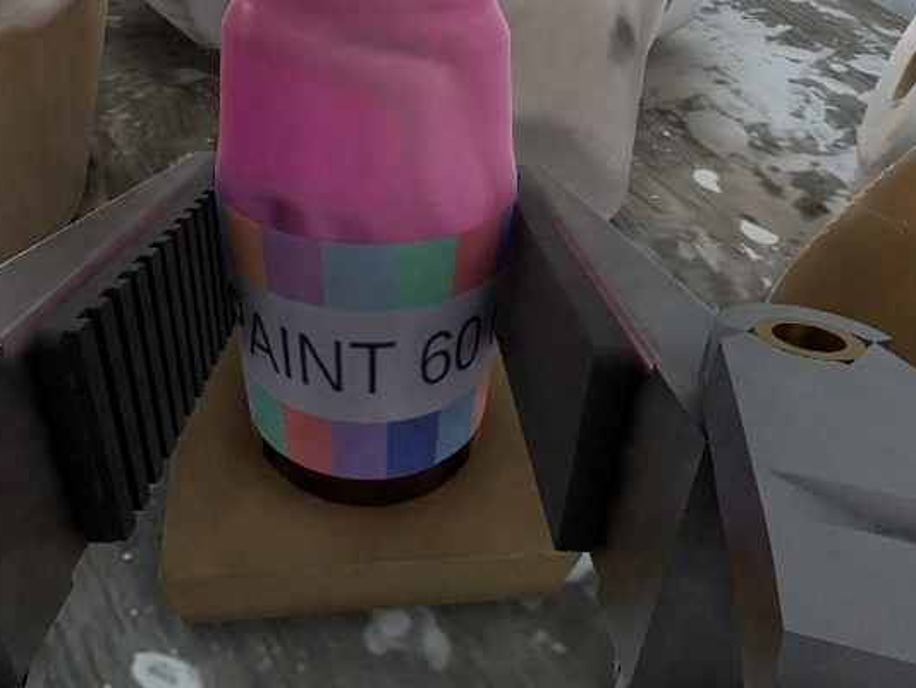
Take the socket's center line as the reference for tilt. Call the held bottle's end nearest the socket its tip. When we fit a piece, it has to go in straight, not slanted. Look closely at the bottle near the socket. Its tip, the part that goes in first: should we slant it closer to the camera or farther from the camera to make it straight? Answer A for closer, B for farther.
B
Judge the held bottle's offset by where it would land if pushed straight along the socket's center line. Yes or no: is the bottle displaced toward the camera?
Yes
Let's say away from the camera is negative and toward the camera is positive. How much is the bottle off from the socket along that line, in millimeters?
+2.4 mm
